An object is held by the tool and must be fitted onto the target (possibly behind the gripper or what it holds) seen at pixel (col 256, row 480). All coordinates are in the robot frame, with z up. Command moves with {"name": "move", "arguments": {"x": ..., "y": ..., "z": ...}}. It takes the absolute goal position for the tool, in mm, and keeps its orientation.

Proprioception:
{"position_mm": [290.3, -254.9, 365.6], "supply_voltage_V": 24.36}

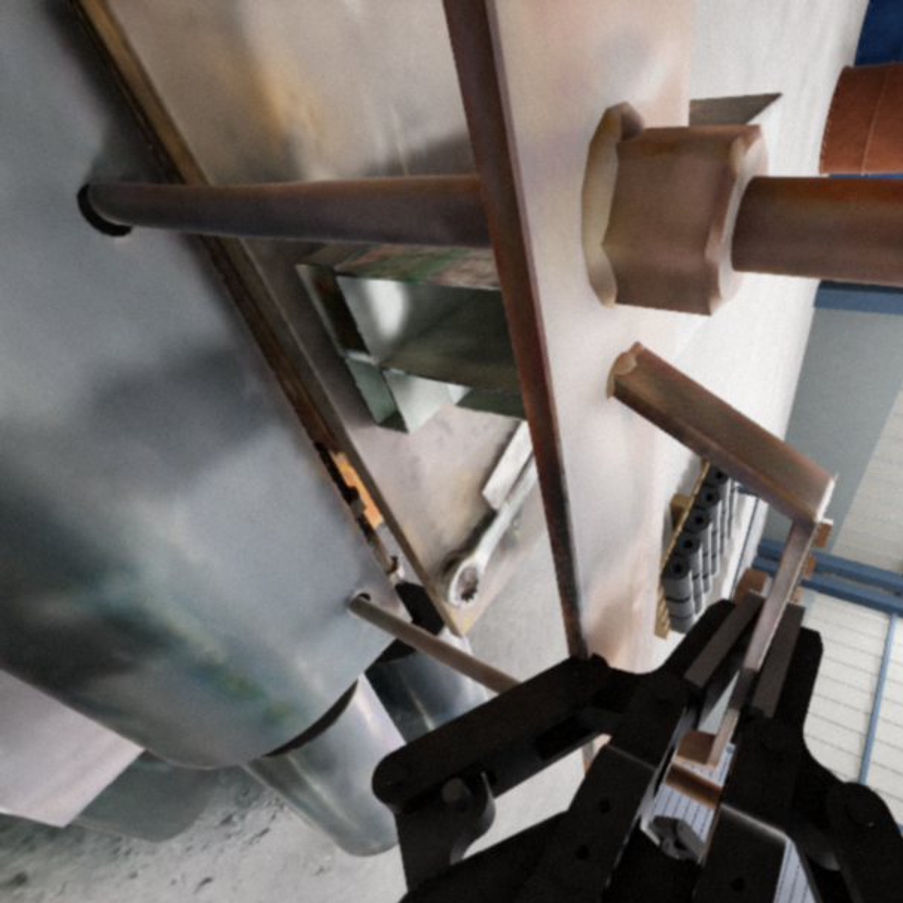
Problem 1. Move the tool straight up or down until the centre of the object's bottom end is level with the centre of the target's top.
{"name": "move", "arguments": {"x": 290.3, "y": -254.9, "z": 362.6}}
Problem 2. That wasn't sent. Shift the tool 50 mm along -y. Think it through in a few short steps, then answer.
Now at [290.3, -254.9, 365.6]
Move by [0.0, -50.0, 0.0]
x: 290.3 + 0.0 = 290.3
y: -254.9 - 50.0 = -304.9
z: 365.6 + 0.0 = 365.6
=> {"name": "move", "arguments": {"x": 290.3, "y": -304.9, "z": 365.6}}
